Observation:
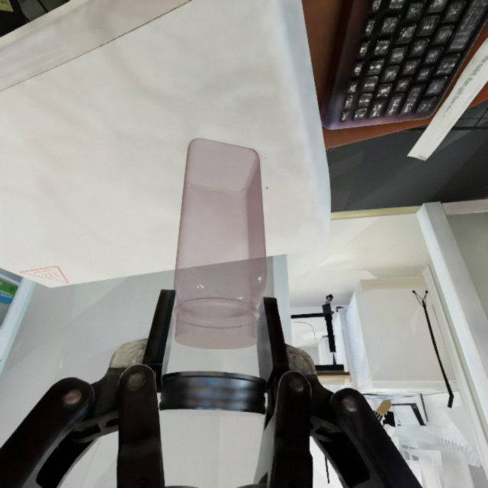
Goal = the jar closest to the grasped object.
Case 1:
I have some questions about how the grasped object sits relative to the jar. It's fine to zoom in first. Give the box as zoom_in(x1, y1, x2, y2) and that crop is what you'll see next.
zoom_in(120, 290, 290, 460)
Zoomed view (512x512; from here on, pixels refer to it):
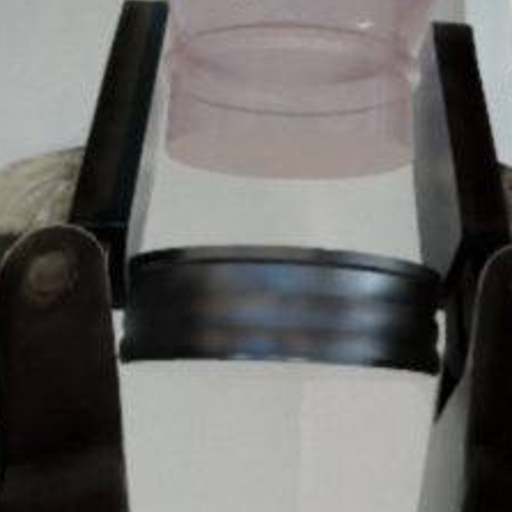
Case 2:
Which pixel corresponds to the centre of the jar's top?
[291, 156]
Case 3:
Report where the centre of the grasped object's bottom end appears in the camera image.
[284, 273]
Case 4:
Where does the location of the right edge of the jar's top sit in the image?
[416, 161]
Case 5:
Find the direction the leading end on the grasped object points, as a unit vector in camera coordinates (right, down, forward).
[0.03, -0.84, 0.55]
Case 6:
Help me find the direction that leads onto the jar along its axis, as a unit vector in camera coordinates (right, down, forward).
[0.02, -0.87, 0.50]
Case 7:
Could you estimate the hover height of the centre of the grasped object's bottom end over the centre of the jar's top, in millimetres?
16
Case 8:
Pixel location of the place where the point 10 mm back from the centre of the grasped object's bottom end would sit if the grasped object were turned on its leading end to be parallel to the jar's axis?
[279, 356]
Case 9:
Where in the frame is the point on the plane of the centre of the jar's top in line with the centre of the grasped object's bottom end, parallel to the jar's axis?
[291, 156]
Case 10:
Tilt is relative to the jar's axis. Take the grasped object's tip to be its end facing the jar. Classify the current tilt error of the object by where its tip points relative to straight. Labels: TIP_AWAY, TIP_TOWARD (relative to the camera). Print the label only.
TIP_AWAY
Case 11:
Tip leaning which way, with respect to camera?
Away from the camera.
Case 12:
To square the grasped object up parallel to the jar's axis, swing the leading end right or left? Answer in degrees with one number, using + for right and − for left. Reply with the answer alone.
-1
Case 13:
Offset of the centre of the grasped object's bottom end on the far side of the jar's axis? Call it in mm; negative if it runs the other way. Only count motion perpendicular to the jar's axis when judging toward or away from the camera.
-1
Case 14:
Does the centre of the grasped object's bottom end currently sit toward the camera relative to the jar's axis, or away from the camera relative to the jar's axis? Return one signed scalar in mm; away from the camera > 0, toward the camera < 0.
-1
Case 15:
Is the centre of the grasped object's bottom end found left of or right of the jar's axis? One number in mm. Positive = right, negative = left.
0
